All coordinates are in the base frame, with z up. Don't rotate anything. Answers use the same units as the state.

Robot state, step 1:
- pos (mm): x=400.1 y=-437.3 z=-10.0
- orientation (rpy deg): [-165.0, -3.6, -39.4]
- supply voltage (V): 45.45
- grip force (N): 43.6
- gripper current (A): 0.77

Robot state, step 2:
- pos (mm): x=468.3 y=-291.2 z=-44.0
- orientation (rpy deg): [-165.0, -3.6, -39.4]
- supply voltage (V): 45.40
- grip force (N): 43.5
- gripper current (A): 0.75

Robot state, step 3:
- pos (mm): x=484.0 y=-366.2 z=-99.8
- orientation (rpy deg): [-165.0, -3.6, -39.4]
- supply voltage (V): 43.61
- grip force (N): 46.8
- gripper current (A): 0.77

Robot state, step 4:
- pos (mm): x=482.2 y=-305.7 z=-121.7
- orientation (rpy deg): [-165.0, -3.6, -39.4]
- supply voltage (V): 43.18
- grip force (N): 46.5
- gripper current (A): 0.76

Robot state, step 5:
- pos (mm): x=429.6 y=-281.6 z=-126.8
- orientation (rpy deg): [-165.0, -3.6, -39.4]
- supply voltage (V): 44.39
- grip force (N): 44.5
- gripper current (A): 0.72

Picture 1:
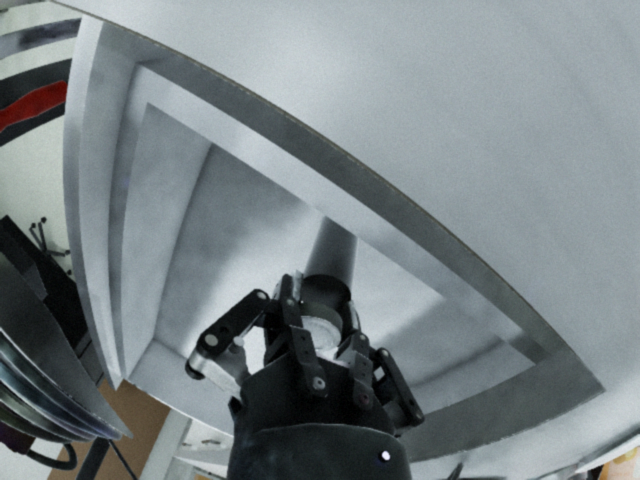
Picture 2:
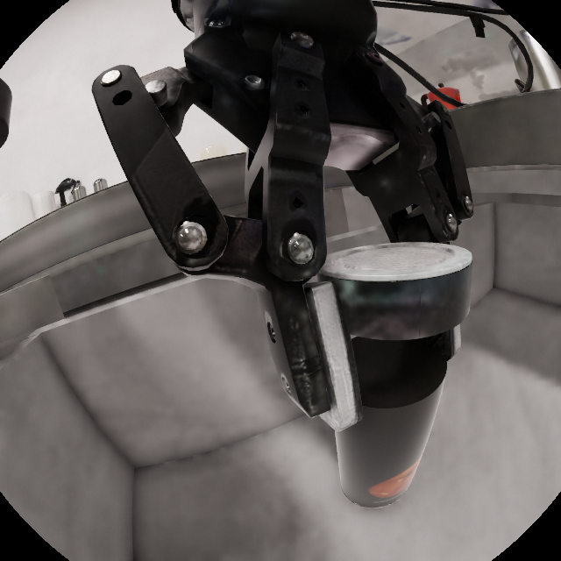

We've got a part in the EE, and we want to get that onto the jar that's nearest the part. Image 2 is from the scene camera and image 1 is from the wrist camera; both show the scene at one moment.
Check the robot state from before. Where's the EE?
x=429.6 y=-281.6 z=-126.8
